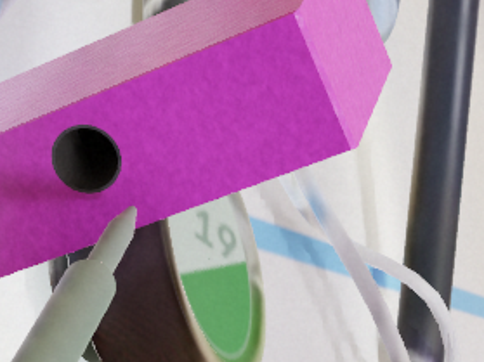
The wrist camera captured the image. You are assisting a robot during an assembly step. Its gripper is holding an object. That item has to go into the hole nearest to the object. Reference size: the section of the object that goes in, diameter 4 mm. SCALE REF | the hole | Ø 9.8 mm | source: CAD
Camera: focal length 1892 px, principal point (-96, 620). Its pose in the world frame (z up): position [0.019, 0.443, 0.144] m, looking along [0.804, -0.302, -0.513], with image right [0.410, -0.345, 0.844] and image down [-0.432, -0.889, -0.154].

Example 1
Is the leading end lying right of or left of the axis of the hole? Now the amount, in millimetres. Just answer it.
right, 9.0 mm
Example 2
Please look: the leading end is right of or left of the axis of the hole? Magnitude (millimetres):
right, 9.0 mm
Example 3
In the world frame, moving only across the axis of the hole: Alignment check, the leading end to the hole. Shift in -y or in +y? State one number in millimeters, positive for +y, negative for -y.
7.3
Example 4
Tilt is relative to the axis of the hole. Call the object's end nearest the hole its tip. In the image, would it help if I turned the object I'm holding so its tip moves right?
Yes
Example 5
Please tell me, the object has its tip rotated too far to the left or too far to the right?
Too far to the left.
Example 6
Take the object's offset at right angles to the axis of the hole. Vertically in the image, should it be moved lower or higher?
Higher
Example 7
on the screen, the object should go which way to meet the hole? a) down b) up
b
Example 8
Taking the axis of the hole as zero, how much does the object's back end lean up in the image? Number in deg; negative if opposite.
3
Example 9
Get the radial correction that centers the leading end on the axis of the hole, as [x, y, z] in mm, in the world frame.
[-1.3, 7.3, -6.4]
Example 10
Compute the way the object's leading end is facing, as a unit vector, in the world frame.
[0.99, 0.14, -0.06]
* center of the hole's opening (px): (86, 159)
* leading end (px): (132, 209)
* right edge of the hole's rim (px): (118, 164)
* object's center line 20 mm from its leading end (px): (101, 263)
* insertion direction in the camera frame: [0.34, -0.58, 0.74]
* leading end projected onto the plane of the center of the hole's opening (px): (142, 192)
